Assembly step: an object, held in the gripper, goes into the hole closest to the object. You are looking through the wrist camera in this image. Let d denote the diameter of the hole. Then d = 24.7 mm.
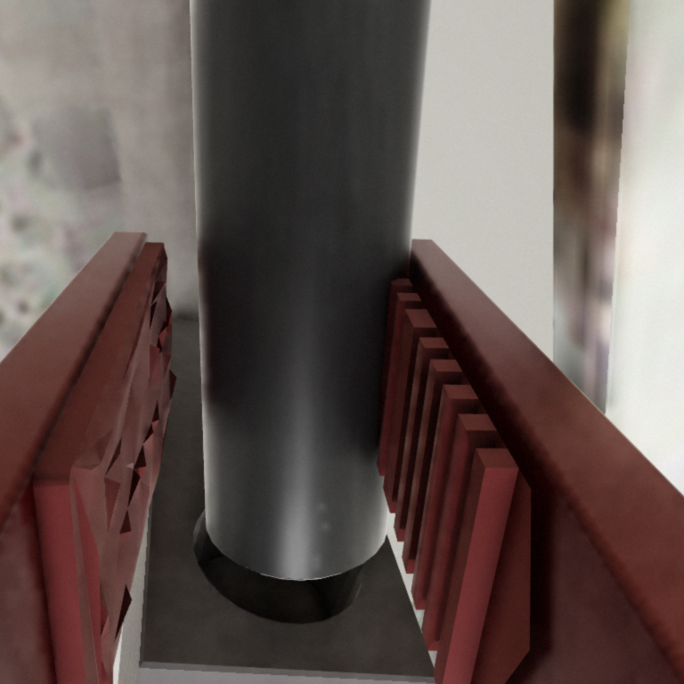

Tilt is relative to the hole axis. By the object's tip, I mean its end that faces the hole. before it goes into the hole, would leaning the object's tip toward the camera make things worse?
yes
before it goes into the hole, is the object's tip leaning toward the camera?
yes
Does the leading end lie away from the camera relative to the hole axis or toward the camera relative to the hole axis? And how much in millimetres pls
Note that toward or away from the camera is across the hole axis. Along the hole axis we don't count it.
toward, 5 mm
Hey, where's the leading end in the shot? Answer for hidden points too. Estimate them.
[296, 527]
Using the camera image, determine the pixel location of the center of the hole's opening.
[279, 549]
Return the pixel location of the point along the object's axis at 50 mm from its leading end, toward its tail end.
[308, 119]
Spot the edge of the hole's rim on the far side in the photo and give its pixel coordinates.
[298, 497]
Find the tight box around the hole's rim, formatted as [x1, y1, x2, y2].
[193, 489, 362, 623]
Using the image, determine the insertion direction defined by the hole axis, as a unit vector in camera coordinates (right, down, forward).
[-0.26, 0.86, 0.45]
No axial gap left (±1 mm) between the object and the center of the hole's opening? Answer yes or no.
no
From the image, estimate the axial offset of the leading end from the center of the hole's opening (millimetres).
9 mm
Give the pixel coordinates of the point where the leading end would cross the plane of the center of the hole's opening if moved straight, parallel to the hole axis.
[278, 578]
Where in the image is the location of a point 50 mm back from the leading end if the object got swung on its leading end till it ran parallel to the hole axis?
[435, 144]
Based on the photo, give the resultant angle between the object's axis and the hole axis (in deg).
15.4°
